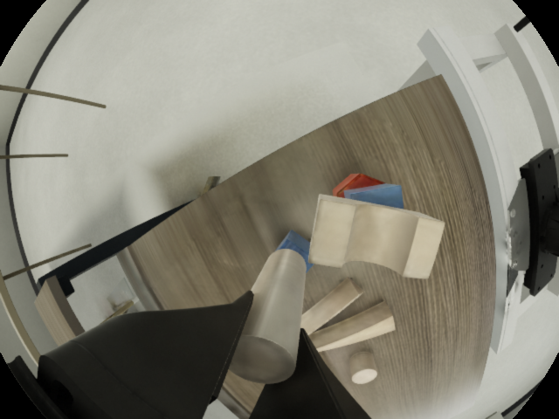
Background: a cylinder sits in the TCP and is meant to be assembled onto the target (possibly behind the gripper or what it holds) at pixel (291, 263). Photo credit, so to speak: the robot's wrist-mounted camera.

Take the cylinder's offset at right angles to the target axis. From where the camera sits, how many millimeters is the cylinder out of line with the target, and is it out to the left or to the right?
3.0 mm, to the left

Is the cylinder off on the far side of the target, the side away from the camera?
No

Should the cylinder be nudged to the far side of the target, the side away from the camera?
Yes

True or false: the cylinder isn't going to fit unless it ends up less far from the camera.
False
